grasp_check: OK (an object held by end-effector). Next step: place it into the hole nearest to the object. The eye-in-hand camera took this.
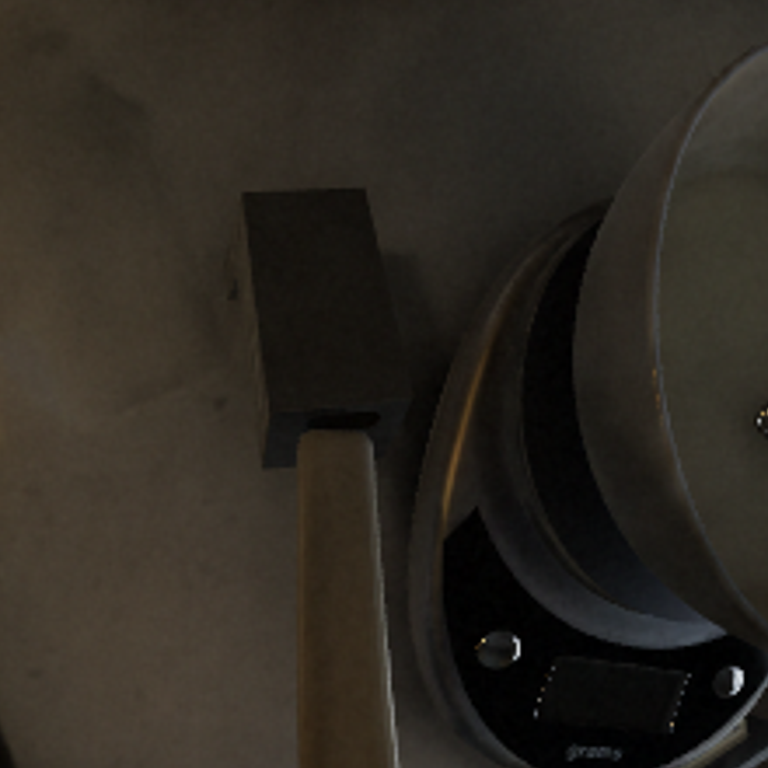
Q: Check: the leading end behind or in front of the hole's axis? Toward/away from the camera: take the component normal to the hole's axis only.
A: in front
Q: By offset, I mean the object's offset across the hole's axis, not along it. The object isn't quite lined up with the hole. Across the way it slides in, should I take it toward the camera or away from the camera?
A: away
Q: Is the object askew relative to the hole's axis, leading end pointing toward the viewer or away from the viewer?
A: away
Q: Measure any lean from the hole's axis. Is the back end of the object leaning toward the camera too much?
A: Yes
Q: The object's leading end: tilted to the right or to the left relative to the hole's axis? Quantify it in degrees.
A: right, 7°
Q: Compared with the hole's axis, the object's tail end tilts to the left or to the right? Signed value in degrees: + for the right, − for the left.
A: -7
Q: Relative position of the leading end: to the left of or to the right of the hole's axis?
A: left
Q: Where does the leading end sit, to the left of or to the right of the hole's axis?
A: left
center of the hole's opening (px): [342, 423]
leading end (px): [334, 436]
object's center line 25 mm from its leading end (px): [338, 541]
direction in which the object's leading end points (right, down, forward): [-0.07, -0.57, 0.82]
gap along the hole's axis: 5 mm
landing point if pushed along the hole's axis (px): [330, 414]
